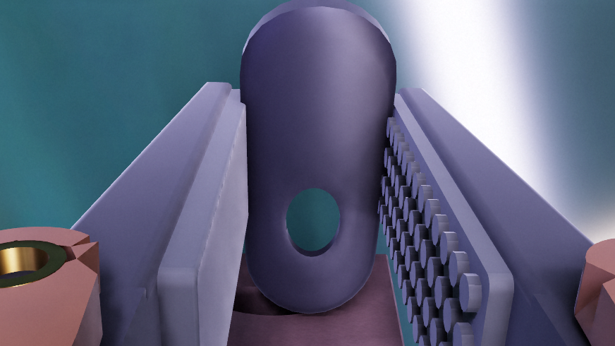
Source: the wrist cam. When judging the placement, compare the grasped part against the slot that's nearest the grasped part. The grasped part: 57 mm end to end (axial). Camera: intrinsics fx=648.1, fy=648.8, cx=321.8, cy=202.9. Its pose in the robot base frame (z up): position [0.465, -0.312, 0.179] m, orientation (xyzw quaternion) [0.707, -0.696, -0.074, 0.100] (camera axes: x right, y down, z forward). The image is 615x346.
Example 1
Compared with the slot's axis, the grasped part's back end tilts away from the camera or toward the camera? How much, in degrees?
Toward, 1°
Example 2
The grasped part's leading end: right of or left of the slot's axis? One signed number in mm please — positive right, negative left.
+6.4
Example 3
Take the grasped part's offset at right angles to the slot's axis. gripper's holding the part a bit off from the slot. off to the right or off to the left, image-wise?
to the right
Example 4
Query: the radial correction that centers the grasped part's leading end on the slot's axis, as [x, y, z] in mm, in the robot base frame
[0.8, 6.5, -2.3]
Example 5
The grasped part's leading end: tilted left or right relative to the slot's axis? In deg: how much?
Left, 1°
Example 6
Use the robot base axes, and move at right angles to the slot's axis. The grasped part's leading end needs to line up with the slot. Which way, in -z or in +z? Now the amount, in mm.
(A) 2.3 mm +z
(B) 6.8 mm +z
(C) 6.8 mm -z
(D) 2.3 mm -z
D
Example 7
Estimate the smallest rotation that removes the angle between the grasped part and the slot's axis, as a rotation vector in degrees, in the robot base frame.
[0, 1, 1]
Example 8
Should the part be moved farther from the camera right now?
Yes
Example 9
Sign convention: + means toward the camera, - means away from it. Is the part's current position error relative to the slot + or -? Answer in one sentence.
The error is +.
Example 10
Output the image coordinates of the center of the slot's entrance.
(274, 300)
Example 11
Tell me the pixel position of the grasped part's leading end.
(308, 305)
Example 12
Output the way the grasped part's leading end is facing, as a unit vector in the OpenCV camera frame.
[-0.04, 0.83, 0.55]
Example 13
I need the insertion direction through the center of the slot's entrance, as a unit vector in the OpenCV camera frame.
[-0.03, 0.84, 0.54]
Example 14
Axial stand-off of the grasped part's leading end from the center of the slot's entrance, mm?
1.0 mm
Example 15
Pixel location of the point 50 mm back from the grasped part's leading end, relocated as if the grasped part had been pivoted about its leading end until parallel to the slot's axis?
(314, 46)
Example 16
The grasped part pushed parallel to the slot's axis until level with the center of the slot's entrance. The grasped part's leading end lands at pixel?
(308, 309)
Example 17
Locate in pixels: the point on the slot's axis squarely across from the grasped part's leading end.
(274, 296)
